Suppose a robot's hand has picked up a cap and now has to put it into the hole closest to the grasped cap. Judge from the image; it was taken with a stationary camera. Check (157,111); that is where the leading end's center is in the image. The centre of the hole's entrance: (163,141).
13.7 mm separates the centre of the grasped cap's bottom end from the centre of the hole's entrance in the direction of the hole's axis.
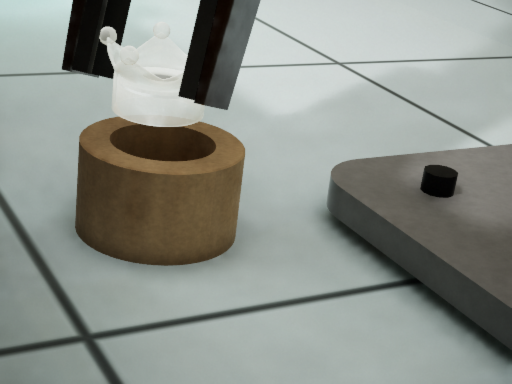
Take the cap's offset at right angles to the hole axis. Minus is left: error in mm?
-3 mm
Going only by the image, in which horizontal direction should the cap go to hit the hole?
Rightward
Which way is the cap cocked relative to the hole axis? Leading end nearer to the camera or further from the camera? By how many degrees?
0°
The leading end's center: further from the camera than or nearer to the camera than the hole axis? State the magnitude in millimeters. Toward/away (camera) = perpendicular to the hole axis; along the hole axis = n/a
1 mm nearer
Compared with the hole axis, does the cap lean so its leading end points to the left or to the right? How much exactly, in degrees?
0°
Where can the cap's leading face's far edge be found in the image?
(159,97)
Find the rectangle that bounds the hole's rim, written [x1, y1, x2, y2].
[109, 123, 215, 161]
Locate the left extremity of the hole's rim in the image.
(109,137)
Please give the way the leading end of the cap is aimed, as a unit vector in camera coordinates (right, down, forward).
[-0.12, 0.91, 0.39]
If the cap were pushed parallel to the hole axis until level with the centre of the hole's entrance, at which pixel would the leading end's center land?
(155,141)
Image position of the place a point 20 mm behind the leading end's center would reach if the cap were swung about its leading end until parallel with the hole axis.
(161,65)
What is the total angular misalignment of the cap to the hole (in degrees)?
1
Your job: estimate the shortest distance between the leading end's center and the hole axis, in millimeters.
3
